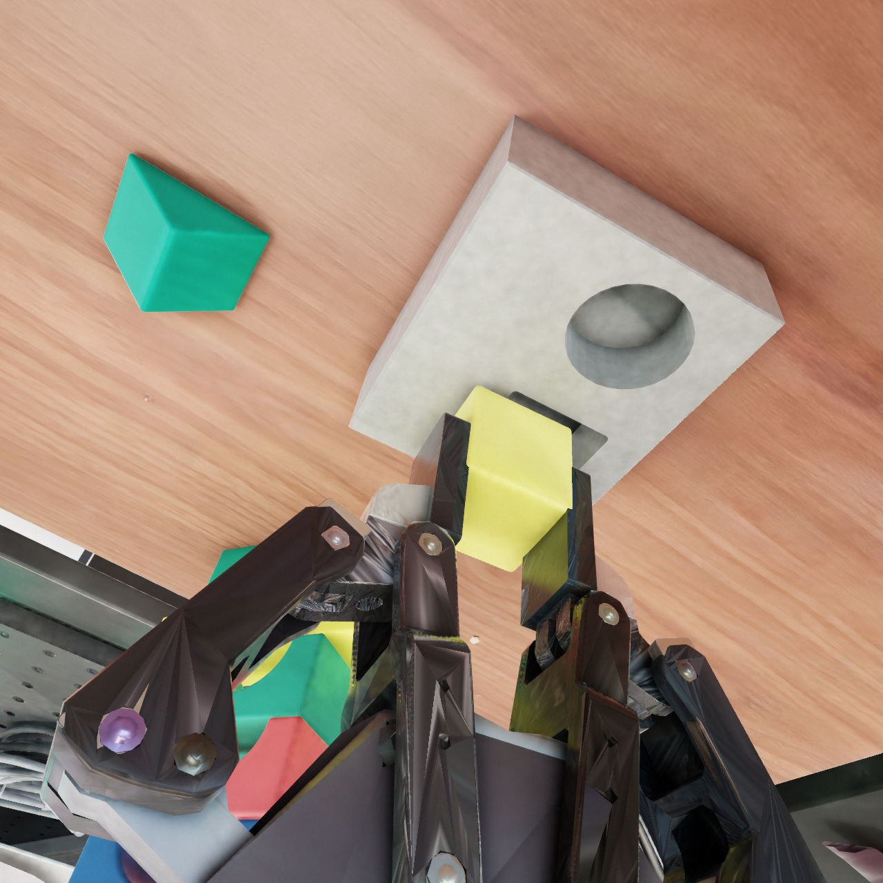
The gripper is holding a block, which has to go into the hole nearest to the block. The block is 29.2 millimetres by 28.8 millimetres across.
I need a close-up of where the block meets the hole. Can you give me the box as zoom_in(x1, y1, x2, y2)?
zoom_in(300, 300, 700, 700)
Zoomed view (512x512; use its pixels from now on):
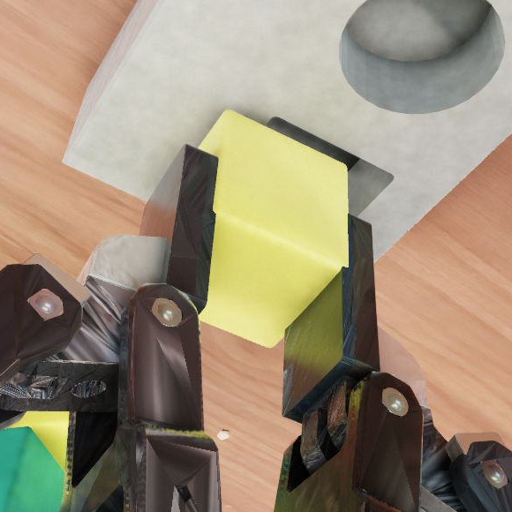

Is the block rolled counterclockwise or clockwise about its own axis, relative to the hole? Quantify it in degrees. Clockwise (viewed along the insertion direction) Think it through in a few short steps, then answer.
Across its leading end, its midline runs from (192, 152) to (311, 206)
Matched to the hole, that would run from (193, 151) to (310, 207)
So it's rolled about 1° counterclockwise
Answer: 1° counterclockwise

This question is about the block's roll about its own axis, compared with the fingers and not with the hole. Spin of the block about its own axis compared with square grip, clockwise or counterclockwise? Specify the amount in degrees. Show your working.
Across its leading end, its midline runs from (192, 152) to (311, 206)
Square in the fingers, that would run from (192, 152) to (312, 205)
So it's rolled about 1° clockwise
Answer: 1° clockwise

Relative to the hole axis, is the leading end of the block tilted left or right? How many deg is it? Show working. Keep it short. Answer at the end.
Leading end at (253, 179)
20 mm back along its center line: (246, 248)
If it were straight, that would be at (245, 248)
The difference has a component of 1.3 px right
At about 5.14 px/mm, that's 1.3 / 5.14 = 0.3 mm
Its tail end leans asin(0.3 / 20) = 1° that way, so its leading end points left
Answer: 1° left

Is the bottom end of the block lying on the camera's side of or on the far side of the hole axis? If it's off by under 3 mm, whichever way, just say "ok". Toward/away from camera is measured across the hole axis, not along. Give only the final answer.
camera's side

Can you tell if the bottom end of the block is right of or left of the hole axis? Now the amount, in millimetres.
9.3 mm left

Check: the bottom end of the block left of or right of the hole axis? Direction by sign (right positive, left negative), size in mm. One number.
-9.3

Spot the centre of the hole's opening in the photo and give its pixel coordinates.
(296, 191)

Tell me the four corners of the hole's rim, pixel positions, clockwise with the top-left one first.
(273, 114), (396, 176), (316, 258), (202, 204)

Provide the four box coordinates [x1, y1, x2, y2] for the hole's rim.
[202, 114, 396, 258]

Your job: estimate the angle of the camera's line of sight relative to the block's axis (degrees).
43

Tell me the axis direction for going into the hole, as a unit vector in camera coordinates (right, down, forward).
[0.13, -0.67, 0.73]

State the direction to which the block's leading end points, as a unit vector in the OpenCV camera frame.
[0.12, -0.68, 0.73]

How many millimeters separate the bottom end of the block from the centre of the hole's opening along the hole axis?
1.9 mm

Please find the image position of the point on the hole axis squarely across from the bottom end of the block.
(295, 197)

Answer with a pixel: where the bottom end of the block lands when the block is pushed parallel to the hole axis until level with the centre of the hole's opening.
(253, 173)
